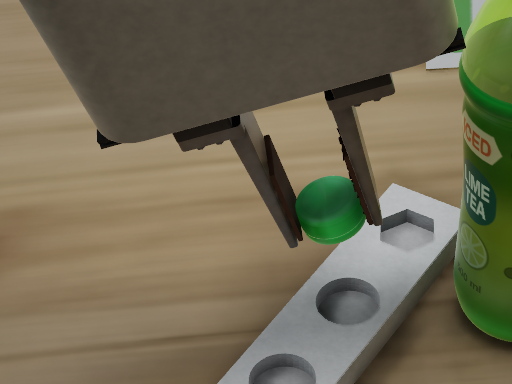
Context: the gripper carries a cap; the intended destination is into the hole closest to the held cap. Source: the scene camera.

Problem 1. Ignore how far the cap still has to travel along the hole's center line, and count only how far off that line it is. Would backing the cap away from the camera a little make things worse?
Yes

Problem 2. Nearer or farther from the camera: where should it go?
nearer

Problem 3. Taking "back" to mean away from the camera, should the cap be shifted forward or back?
forward

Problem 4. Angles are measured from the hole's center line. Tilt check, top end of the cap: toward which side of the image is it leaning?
Left

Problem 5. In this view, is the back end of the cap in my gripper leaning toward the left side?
Yes

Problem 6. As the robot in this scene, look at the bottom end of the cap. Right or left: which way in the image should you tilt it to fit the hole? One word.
left

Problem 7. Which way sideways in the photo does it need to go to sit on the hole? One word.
right
